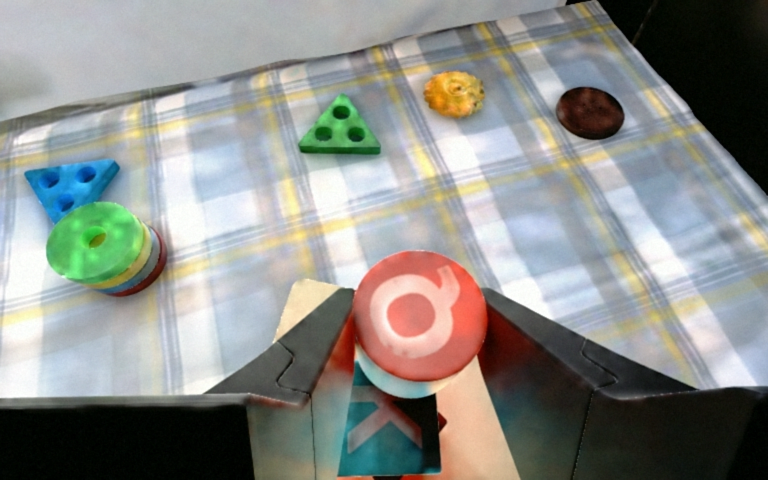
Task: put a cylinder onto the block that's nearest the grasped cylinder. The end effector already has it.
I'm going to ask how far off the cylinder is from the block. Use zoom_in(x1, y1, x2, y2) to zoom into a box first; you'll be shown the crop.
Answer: zoom_in(220, 150, 550, 480)
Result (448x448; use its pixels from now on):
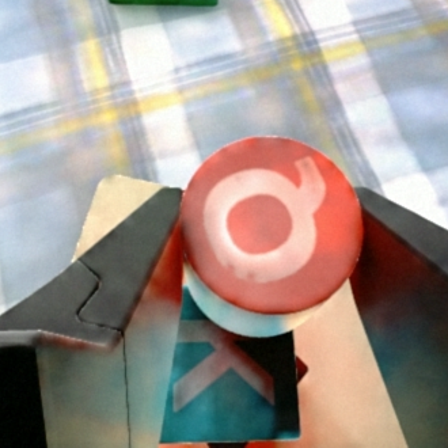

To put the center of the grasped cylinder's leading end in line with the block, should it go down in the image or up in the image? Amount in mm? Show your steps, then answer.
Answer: Lower end at [256, 259], block at [223, 358]
Gap along the axis ≈ 2.8 mm
Pushed straight on, it lands at [256, 262]
Its miss has a component of 95.4 px up in the image
Scale that way ≈ 5.08 px/mm
Offset = 95.4 / 5.08 = 18.8 mm
Final answer: down, 18.8 mm
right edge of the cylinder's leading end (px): [330, 260]
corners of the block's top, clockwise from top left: [150, 283], [291, 280], [303, 440], [146, 445]
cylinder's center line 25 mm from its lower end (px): [269, 224]
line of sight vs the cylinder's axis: 15°
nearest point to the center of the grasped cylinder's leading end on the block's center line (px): [223, 356]
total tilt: 1°
